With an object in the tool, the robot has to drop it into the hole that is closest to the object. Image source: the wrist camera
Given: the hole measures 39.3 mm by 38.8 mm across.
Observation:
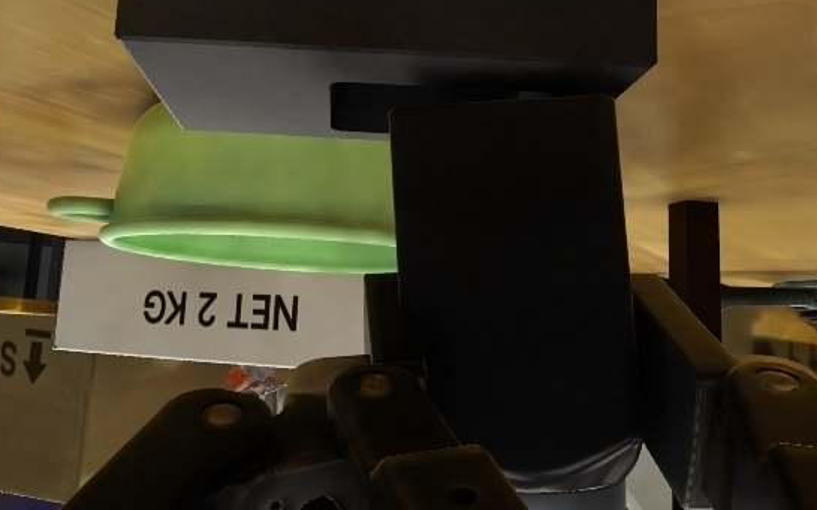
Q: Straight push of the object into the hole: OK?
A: Not yet. Tilt the object's tail end 4° left and 4° toward the camera, pivoting on its leading end. Roll it 11° clockwise, as seen from its tail end. Shift the object 1.24 cm left and 1.42 cm away from the camera. Then guide it straight in.

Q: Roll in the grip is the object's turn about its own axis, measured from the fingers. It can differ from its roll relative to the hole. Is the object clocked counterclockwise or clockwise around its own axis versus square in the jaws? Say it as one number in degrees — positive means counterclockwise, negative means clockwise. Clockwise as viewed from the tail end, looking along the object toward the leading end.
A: +11
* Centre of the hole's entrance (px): (432, 113)
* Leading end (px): (500, 118)
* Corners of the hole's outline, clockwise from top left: (329, 81), (558, 93), (515, 140), (330, 130)
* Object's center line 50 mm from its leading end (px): (514, 412)
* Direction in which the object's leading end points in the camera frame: [-0.02, -0.99, 0.14]
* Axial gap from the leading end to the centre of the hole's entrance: 0.42 cm
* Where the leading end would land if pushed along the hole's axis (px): (500, 95)
